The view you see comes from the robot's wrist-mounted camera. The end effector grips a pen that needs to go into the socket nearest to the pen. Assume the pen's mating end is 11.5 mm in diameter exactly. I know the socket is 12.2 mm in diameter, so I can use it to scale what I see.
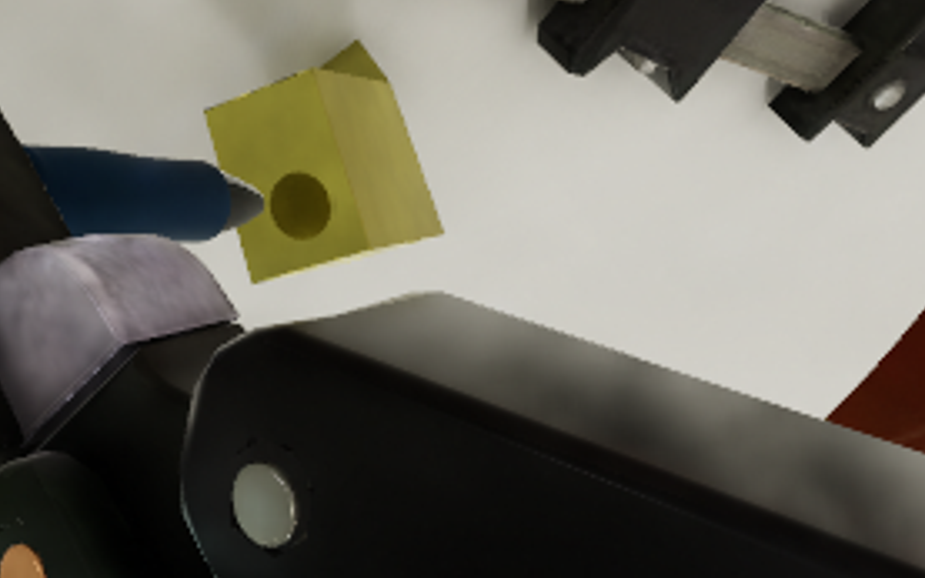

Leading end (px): (254, 203)
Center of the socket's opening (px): (299, 205)
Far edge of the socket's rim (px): (270, 208)
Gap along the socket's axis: 29.8 mm
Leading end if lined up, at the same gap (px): (222, 212)
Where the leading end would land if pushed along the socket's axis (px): (328, 197)
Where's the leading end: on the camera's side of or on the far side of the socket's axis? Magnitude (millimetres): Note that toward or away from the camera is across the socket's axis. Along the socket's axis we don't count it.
5.9 mm to the camera's side
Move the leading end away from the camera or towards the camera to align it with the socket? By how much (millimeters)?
5.9 mm away
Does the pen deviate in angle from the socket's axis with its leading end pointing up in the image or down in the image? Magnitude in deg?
3 degrees down
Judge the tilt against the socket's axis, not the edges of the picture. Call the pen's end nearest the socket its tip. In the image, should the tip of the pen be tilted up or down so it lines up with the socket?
up
